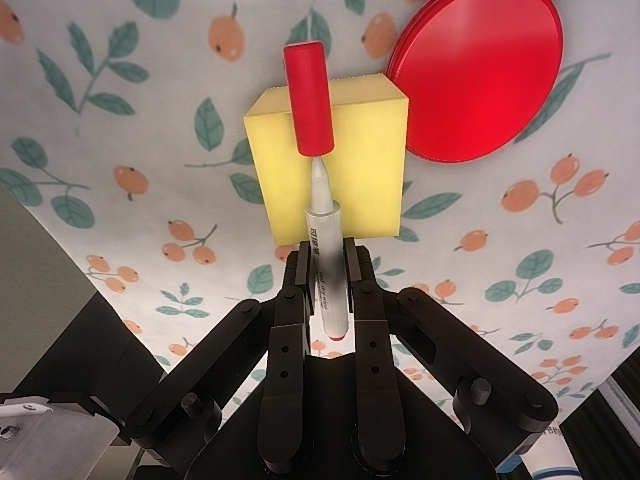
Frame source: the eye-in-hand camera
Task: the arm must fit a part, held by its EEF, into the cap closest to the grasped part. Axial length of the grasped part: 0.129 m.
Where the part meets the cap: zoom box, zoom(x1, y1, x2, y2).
zoom(270, 110, 370, 210)
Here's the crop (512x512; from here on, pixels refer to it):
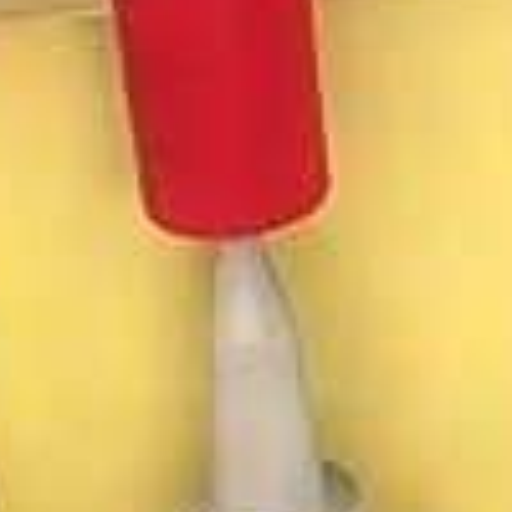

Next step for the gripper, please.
It's lined up and straight, so push it straight in.
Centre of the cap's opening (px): [238, 207]
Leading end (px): [240, 234]
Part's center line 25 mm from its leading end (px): [268, 490]
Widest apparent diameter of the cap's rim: 158 px
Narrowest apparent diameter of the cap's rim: 57 px
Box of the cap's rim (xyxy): [160, 177, 316, 239]
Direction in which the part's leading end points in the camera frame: [-0.10, -0.79, -0.60]
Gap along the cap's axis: 3 mm
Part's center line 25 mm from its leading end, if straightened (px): [273, 488]
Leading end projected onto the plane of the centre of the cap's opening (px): [235, 200]
